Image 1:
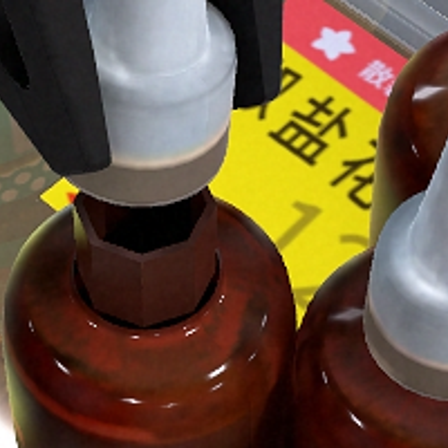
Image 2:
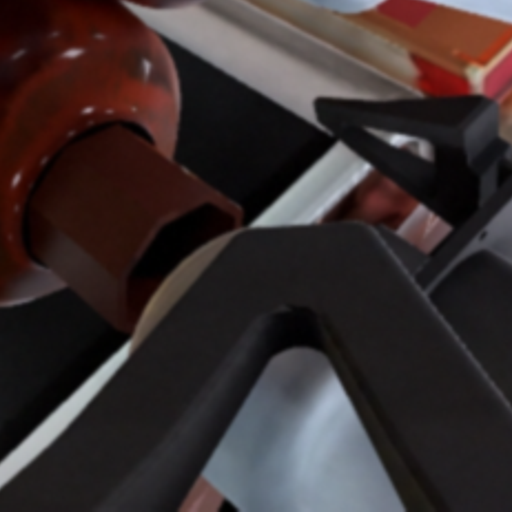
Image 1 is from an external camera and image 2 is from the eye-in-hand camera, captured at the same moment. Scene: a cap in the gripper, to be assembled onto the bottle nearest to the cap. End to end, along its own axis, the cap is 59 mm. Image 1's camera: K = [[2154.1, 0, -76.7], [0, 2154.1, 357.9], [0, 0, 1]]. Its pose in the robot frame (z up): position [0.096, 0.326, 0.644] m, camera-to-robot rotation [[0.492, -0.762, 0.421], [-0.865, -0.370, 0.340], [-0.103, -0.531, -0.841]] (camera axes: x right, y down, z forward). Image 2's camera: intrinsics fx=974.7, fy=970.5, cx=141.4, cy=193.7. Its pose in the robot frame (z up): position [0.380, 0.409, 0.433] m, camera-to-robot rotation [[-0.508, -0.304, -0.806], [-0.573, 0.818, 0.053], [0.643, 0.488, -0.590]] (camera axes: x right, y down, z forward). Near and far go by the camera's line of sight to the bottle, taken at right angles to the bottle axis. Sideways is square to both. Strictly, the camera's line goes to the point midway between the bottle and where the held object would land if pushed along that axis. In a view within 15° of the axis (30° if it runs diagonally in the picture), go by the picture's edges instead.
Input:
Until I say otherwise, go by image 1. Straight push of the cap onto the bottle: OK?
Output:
No. Tilt the cap's tail end 5 degrees left and 7 degrees towards the camera, pivoting on its leading end. Move the cap 1 mm right and 3 mm towards the camera. Then push it straight on.
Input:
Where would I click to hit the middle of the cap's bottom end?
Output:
[136, 142]
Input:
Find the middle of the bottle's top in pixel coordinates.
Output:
[143, 202]
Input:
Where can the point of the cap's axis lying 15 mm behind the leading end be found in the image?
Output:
[143, 71]
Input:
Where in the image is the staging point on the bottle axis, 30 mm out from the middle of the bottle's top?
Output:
[140, 81]
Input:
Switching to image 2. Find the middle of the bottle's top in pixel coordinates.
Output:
[181, 268]
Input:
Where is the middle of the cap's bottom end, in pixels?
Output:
[221, 330]
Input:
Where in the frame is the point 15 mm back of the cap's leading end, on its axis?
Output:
[309, 401]
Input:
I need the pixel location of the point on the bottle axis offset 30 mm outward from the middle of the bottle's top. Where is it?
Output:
[365, 415]
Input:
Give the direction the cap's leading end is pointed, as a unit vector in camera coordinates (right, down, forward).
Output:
[-0.57, -0.42, 0.71]
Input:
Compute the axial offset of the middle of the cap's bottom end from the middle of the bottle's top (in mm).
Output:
11
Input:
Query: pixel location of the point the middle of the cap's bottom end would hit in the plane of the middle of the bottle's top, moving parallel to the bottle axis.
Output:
[160, 279]
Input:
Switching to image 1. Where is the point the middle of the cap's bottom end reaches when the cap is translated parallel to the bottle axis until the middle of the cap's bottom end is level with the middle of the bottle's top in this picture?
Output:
[137, 185]
